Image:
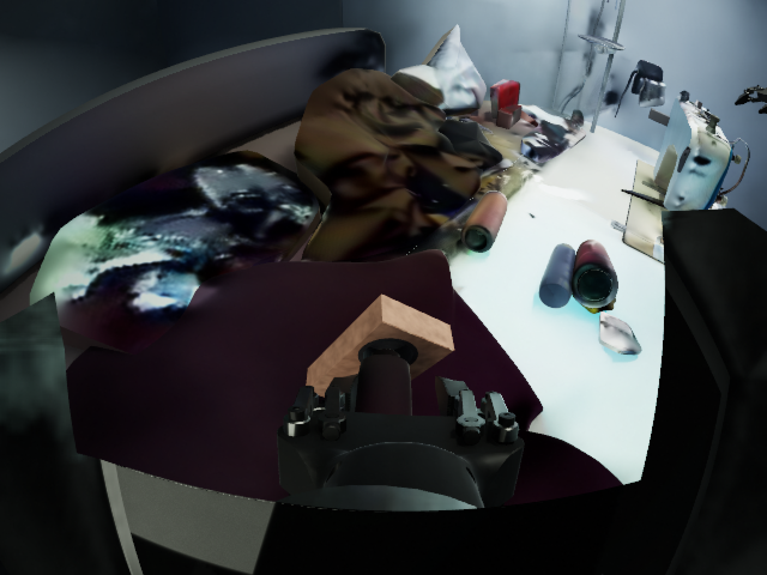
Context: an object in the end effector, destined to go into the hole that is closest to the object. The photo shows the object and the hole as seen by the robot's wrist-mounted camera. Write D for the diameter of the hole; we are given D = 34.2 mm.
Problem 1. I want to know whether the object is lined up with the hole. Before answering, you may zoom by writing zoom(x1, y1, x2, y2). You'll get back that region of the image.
zoom(320, 320, 460, 460)
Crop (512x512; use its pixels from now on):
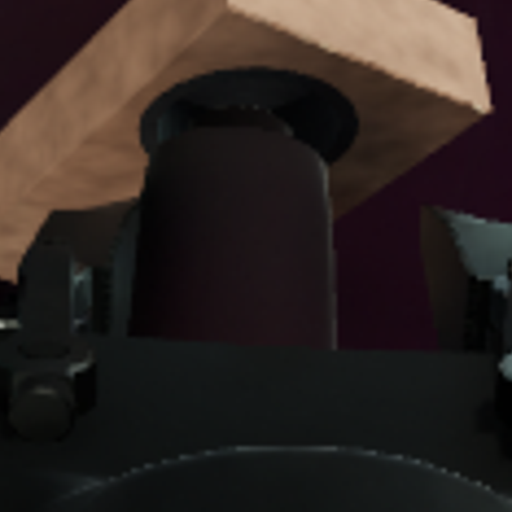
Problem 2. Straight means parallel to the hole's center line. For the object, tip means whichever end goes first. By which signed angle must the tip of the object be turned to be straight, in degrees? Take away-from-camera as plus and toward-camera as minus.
+3°
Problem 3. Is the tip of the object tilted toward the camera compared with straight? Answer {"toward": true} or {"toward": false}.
{"toward": true}
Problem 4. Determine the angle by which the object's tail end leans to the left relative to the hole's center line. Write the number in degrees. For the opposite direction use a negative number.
4
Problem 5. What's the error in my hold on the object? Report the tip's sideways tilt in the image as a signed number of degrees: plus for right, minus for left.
4°
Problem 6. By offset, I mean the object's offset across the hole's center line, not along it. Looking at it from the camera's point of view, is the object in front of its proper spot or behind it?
front
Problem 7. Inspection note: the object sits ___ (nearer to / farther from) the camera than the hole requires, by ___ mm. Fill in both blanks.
Nearer to, 6.0 mm
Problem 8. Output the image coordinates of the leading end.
(239, 127)
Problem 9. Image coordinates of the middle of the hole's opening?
(248, 132)
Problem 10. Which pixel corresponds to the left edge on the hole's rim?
(157, 135)
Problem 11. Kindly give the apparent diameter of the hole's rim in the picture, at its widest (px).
183
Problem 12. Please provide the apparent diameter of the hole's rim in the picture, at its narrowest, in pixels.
100
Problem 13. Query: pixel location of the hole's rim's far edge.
(250, 179)
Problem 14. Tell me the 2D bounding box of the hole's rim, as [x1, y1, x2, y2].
[157, 79, 339, 179]
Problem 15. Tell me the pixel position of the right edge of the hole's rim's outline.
(339, 127)
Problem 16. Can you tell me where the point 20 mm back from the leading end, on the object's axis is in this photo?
(234, 226)
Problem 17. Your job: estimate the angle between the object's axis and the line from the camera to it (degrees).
60
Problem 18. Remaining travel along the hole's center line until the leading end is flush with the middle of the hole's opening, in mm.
3.0 mm
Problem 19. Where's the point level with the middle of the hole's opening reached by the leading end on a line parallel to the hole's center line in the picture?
(238, 114)
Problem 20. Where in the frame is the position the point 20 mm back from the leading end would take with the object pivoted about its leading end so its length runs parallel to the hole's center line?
(243, 222)
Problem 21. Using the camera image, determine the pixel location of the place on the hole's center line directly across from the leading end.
(249, 145)
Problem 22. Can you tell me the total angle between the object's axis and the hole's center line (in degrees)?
6
